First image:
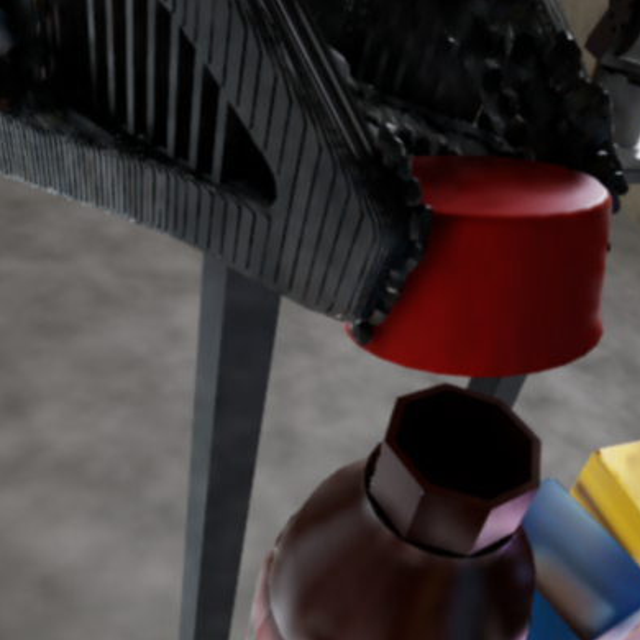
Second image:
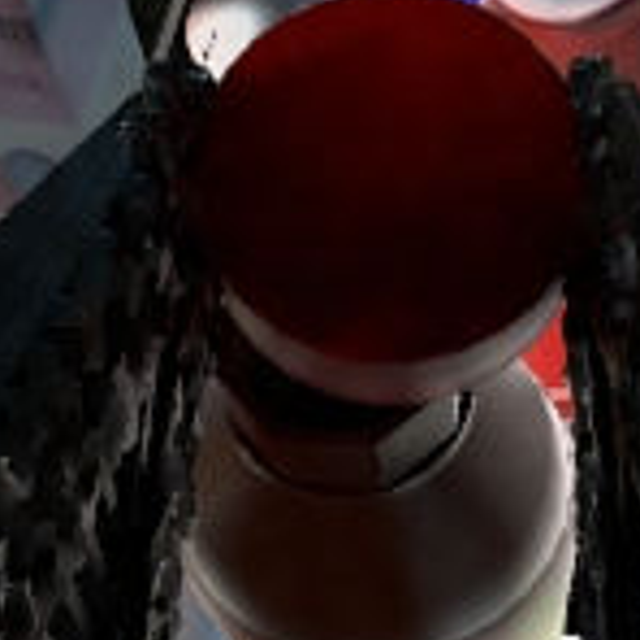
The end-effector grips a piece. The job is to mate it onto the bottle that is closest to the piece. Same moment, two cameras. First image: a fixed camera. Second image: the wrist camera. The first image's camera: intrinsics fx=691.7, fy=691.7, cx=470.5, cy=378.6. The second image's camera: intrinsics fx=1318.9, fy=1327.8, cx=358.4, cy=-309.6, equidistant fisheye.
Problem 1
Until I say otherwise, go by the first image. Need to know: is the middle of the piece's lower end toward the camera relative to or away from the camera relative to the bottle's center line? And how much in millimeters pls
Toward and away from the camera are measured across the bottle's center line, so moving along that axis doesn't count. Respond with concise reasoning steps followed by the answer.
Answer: The first image: bottom at (472, 315), bottle at (468, 441)
The second image: bottom at (394, 219), bottle at (335, 335)
Let g be the gap along the axis, d the offset away from the first image's camera, and s the offset to the right in the first image
s ≈ -5.7 mm
In the first image it looks 14.1 mm out along the axis: 0.73 g + 0.68 d + 0.03 s = 14.1
In the second image it looks 6.8 mm across the axis (right is positive): -0.94 d - 0.34 s = 6.8
Solving: g = 24.4 mm, d = -5.2 mm
Answer: toward, 5.2 mm
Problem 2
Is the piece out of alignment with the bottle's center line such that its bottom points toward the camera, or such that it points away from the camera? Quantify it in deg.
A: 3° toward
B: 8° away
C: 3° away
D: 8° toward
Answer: D
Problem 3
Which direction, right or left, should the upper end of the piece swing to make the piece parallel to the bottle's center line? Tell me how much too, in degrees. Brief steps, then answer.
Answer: Bottom at (472, 315)
10 mm back along its center line: (476, 233)
If it were straight, that would be at (499, 244)
The difference has a component of 26.0 px left
At about 8.93 px/mm, that's 26.0 / 8.93 = 2.9 mm
Its upper end leans asin(2.9 / 10) = 17° that way, so its bottom points right
Answer: right, 17°
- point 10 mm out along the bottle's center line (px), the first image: (489, 393)
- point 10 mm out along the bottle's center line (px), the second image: (324, 285)
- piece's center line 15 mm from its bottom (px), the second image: (391, 168)
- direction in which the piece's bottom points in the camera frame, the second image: [0.04, 0.61, 0.79]
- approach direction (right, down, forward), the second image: [0.09, 0.82, 0.56]
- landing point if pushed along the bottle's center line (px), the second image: (412, 351)
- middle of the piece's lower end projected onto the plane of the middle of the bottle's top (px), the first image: (422, 449)
